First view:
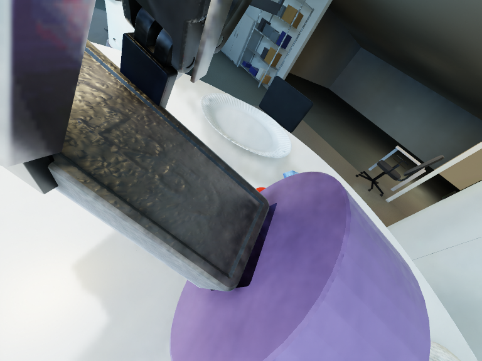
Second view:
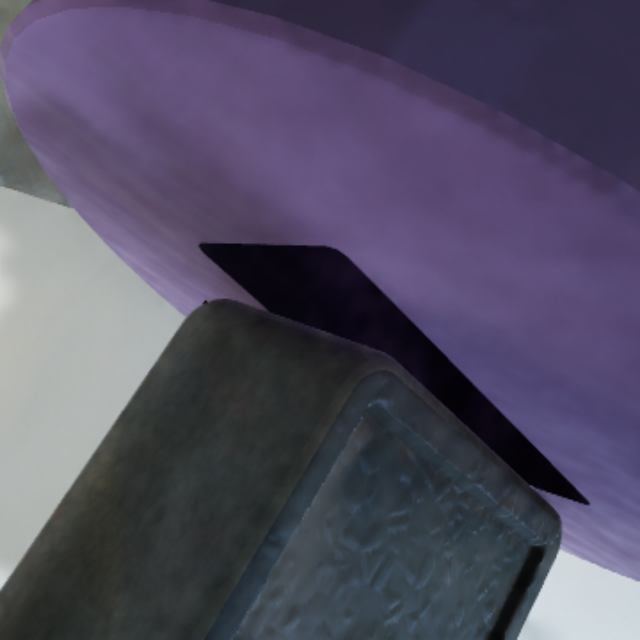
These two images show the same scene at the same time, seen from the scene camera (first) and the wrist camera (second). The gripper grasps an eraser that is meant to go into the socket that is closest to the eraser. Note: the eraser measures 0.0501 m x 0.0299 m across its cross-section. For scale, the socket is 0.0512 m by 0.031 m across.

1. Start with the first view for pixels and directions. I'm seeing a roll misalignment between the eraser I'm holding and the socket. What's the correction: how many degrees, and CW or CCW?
8° CCW

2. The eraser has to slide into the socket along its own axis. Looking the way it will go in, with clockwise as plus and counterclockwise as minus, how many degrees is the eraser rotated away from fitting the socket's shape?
+8°

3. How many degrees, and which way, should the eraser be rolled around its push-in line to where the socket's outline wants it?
8° counterclockwise.

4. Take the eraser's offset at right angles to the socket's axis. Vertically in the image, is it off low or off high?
Low

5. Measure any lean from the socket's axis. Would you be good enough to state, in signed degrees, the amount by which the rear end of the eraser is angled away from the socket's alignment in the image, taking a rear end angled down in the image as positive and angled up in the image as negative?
+4°

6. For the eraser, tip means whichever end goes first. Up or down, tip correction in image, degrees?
Down 4°

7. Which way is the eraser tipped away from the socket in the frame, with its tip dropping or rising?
rising

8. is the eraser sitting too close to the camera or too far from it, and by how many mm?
too close to the camera, 2.0 mm

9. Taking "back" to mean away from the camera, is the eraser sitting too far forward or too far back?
too far forward
